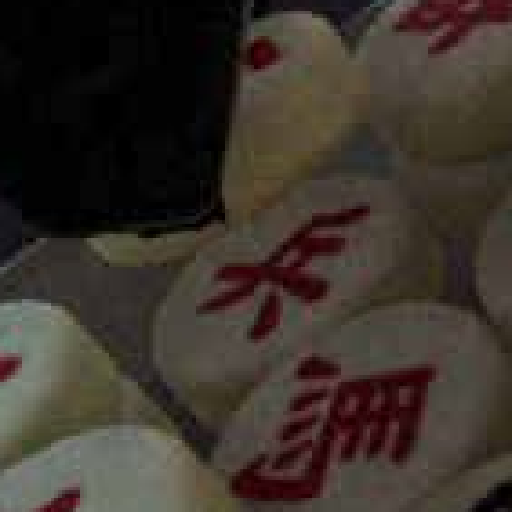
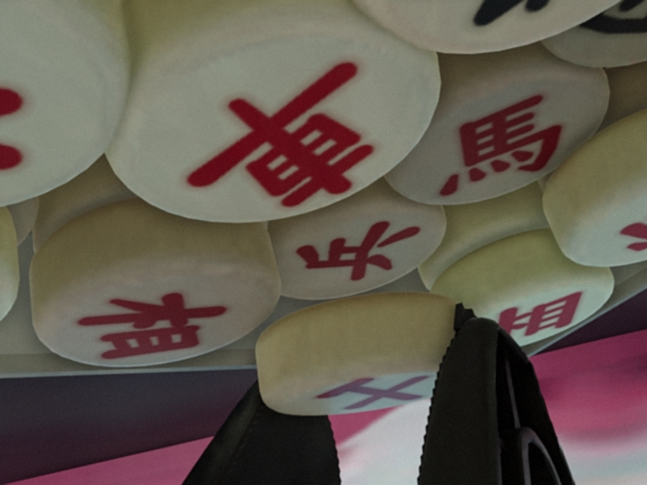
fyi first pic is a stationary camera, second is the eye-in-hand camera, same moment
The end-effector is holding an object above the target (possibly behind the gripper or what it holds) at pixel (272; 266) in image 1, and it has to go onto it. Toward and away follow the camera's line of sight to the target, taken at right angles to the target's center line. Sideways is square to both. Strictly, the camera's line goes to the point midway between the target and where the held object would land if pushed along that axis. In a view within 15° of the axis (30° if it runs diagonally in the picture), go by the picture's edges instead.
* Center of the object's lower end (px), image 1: [243, 173]
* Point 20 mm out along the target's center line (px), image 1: [140, 103]
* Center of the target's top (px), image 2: [354, 260]
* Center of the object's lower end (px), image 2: [360, 322]
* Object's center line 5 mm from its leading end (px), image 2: [366, 361]
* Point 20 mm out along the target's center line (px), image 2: [396, 403]
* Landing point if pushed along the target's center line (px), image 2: [340, 254]
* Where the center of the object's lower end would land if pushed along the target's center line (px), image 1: [304, 250]

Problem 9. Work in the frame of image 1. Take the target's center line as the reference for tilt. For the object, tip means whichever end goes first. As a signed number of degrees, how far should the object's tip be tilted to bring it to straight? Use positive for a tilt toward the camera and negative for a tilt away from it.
-8°

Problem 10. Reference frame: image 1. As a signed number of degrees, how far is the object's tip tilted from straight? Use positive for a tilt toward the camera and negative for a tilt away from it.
+8°

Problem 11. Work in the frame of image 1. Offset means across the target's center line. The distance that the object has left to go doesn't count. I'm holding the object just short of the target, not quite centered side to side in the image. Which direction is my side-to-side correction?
Leftward.

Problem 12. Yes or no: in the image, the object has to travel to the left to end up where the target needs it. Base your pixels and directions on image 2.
No

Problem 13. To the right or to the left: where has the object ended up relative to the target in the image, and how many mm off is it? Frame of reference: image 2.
To the left, 1.5 mm
